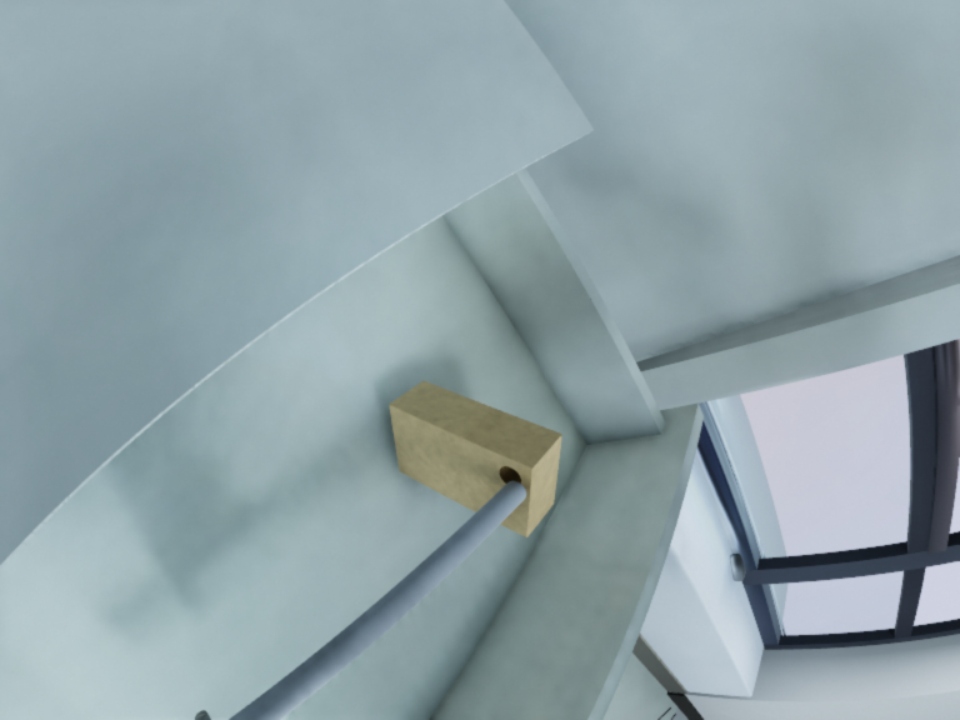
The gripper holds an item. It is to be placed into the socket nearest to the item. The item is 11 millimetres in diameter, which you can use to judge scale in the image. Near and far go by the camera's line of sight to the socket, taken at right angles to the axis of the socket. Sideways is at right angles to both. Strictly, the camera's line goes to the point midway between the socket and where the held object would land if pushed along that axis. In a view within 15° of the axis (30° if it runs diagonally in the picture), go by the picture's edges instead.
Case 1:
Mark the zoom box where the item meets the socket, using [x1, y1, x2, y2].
[460, 430, 590, 560]
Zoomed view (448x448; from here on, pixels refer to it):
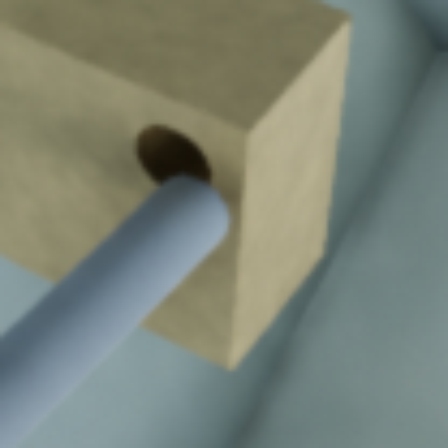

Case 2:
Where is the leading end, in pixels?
[202, 201]

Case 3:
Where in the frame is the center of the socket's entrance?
[173, 161]

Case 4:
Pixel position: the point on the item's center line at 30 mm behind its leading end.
[62, 338]

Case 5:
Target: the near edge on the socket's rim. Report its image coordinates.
[192, 140]

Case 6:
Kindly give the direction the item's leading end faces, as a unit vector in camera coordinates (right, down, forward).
[0.63, -0.42, 0.65]

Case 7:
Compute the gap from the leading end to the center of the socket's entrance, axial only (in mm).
1.7 mm

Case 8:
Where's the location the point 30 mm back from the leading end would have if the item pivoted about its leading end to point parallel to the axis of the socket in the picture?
[76, 340]

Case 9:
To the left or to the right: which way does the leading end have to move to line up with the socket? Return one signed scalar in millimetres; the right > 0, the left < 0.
-6.6

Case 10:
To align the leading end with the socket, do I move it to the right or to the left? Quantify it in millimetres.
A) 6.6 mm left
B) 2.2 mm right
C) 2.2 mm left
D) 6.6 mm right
A

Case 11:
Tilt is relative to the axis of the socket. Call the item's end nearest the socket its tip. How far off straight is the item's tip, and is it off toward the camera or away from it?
4°, toward the camera

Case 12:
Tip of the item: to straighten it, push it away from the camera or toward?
Away

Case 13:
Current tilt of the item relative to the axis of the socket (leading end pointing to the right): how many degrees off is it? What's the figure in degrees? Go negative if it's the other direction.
3

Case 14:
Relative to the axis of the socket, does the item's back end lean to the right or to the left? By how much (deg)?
Left, 3 degrees
